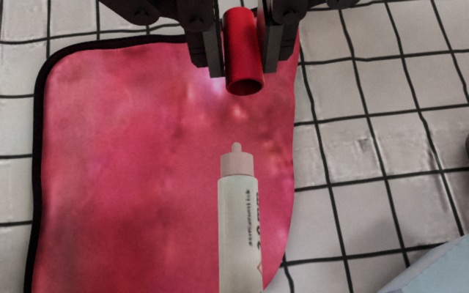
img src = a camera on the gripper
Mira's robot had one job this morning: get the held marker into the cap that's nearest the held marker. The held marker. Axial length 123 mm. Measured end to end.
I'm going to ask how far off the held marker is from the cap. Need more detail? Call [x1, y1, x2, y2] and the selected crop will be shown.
[90, 0, 380, 290]
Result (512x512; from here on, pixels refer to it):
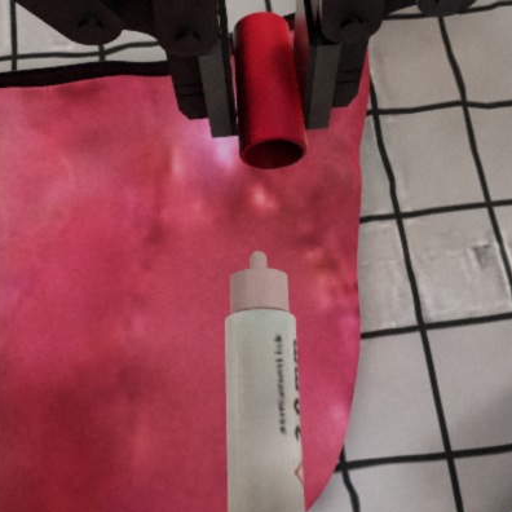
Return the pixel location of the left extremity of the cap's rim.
(244, 157)
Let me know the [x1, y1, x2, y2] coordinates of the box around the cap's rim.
[244, 139, 303, 168]
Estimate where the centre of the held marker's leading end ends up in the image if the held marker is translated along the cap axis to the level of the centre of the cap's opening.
(248, 148)
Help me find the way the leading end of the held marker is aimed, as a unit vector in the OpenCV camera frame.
[-0.03, -0.94, 0.34]
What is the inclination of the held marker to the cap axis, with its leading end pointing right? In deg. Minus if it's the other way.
+3
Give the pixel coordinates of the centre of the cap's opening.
(273, 154)
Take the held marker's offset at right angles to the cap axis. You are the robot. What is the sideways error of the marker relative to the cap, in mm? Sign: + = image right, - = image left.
-5.8 mm
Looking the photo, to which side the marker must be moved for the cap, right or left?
Right
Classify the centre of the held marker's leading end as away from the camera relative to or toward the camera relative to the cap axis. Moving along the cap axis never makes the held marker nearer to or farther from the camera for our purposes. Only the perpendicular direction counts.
toward
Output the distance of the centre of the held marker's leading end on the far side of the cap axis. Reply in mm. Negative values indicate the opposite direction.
-4.4
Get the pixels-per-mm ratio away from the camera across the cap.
2.0
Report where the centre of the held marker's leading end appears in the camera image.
(257, 251)
